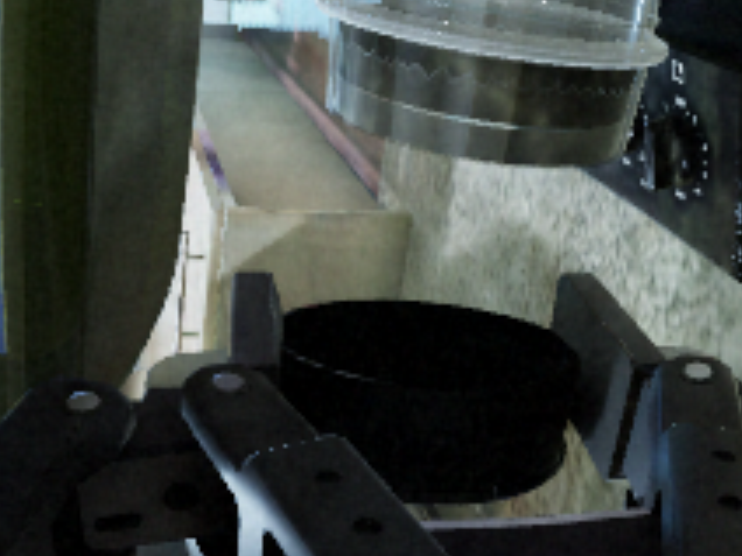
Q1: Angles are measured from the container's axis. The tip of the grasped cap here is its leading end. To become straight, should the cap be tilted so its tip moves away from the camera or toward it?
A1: It should be tilted so its tip moves toward the camera.
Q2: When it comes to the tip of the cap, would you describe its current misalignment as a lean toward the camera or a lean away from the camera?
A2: Away
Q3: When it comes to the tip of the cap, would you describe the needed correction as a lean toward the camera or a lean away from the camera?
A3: Toward
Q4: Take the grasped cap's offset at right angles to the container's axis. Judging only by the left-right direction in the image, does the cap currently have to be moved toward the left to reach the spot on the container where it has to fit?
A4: No
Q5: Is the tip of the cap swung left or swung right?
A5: It's swung left.
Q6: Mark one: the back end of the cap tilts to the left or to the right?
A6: right
